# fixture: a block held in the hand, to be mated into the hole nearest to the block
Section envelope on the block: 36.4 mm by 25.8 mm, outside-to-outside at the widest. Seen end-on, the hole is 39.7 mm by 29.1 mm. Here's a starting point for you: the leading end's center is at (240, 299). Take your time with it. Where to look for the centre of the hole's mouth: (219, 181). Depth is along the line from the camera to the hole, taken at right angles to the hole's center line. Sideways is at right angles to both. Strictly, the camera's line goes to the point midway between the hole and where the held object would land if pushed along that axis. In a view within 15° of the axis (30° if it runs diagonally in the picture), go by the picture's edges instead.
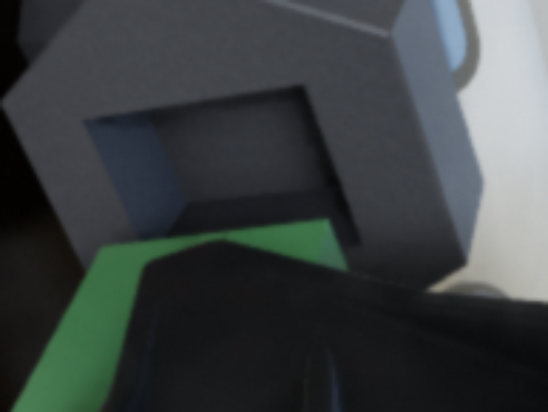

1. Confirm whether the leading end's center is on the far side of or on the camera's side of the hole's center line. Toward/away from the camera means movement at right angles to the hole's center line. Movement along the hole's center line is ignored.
far side
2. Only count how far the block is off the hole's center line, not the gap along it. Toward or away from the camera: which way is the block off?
Away from the camera
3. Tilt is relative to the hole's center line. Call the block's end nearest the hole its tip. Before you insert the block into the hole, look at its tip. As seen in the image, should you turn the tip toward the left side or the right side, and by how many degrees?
The right side, 5.3 degrees
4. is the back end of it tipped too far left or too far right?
right
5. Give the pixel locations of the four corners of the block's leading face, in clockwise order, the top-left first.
(101, 246), (328, 218), (383, 353), (167, 367)
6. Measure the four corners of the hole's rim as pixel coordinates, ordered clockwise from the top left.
(82, 120), (303, 84), (363, 245), (149, 262)
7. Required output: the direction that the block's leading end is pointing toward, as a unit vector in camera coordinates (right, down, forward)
[0.25, -0.50, 0.83]
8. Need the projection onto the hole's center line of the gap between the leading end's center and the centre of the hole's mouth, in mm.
14.0 mm
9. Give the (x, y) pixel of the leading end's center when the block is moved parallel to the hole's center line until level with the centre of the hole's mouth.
(269, 239)
